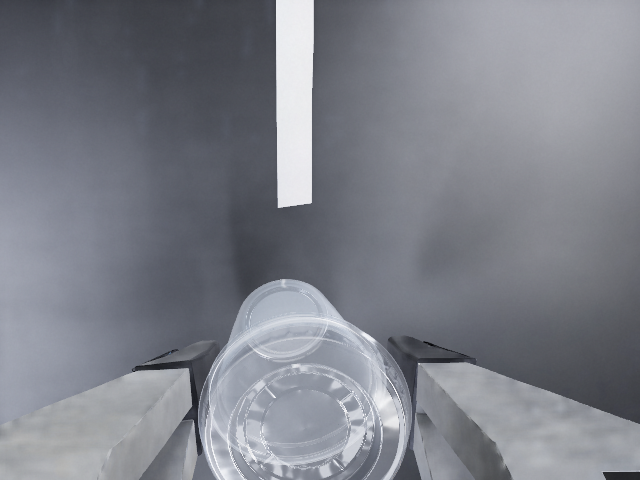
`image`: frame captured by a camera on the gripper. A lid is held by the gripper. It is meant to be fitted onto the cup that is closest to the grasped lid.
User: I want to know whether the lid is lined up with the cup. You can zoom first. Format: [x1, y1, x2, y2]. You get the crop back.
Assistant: [110, 110, 480, 480]
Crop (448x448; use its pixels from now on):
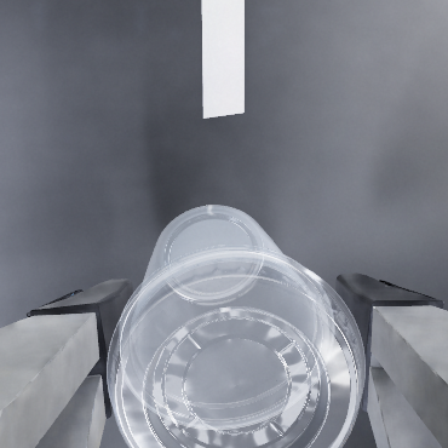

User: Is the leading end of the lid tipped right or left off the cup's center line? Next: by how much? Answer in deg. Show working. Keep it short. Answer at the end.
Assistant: Leading end at (236, 373)
10 mm back along its center line: (237, 401)
If it were straight, that would be at (243, 410)
The difference has a component of 4.9 px left
At about 5.9 px/mm, that's 4.9 / 5.9 = 0.8 mm
Its tail end leans asin(0.8 / 10) = 5° that way, so its leading end points right
Answer: right, 5 deg

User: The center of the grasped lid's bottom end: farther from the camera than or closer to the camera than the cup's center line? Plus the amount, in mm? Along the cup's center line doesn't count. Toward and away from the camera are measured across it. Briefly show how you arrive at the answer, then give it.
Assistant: Leading end at (236, 373), cup at (227, 345)
Gap along the axis ≈ 11.8 mm
Pushed straight on, it lands at (229, 334)
Its miss has a component of 10.2 px closer to the camera
Scale that way ≈ 4.18 px/mm
Offset = 10.2 / 4.18 = 2.4 mm
Answer: closer, 2.4 mm

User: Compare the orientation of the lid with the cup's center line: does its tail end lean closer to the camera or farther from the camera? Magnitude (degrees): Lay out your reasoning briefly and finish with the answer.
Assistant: Leading end at (236, 373)
10 mm back along its center line: (237, 401)
If it were straight, that would be at (243, 410)
The difference has a component of 9.3 px closer to the camera
At about 4.63 px/mm, that's 9.3 / 4.63 = 2.0 mm
Its tail end leans asin(2.0 / 10) = 12° that way, so its leading end points farther from the camera
Answer: closer, 12 deg
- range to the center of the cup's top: 15.8 cm
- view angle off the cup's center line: 37 deg
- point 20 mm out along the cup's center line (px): (240, 415)
